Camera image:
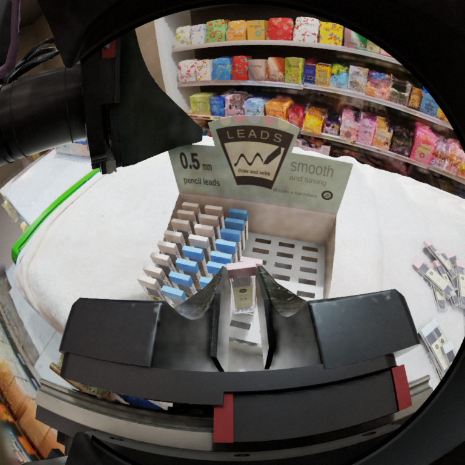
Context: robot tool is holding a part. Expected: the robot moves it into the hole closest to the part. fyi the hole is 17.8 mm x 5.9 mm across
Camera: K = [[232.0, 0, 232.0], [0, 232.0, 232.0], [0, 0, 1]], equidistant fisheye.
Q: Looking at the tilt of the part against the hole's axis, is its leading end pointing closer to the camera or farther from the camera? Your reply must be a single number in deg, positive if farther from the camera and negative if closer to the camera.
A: 1.6

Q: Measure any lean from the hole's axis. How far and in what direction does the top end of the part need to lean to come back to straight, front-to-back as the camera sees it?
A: 1.6° away from the camera

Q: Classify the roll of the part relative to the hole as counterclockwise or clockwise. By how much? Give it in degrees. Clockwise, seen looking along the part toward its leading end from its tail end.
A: 21.4° counterclockwise
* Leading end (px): [243, 310]
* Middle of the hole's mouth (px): [244, 310]
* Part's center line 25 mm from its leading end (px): [243, 298]
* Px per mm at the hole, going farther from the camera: 1.0
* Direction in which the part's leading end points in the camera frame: [0.06, 0.66, 0.75]
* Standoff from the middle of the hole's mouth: 1.1 mm
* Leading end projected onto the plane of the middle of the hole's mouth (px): [243, 311]
